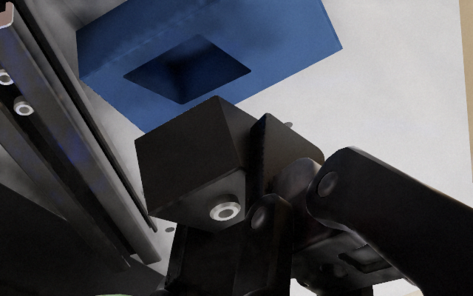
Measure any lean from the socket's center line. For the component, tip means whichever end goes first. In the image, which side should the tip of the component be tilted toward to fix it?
Right
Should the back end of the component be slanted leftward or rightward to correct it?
It should be slanted leftward.
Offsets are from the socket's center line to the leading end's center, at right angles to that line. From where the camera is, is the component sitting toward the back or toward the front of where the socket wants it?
front
